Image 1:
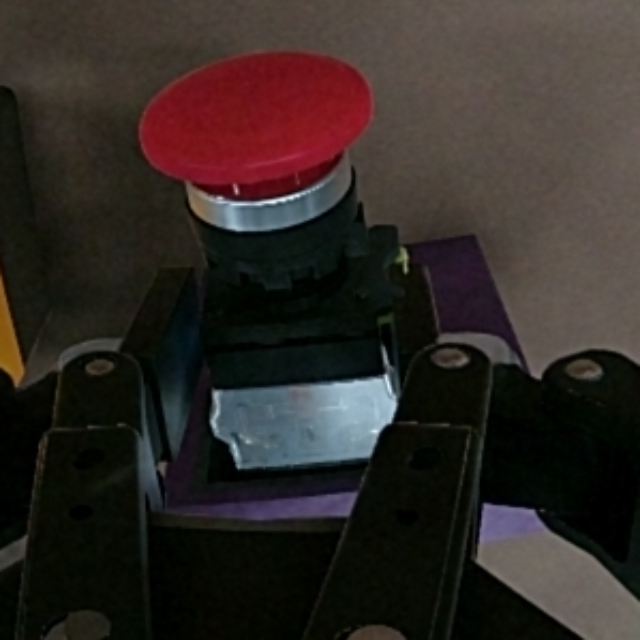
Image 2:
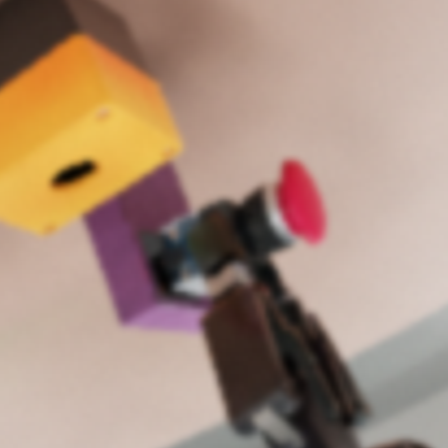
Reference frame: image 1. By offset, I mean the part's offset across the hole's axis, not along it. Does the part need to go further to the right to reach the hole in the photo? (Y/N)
N
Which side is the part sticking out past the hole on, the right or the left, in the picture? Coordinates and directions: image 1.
right
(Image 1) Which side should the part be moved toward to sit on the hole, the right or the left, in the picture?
left
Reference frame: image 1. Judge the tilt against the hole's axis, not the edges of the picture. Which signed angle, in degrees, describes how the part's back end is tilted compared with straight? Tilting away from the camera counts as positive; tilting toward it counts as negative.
-6°
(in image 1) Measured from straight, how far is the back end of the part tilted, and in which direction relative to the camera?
6°, toward the camera
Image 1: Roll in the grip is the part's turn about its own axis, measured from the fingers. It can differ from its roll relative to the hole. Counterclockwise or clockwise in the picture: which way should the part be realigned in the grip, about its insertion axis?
clockwise
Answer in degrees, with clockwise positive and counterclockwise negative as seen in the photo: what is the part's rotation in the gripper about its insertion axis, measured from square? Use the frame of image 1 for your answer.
-2°
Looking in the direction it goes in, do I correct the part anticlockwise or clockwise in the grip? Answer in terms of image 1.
clockwise
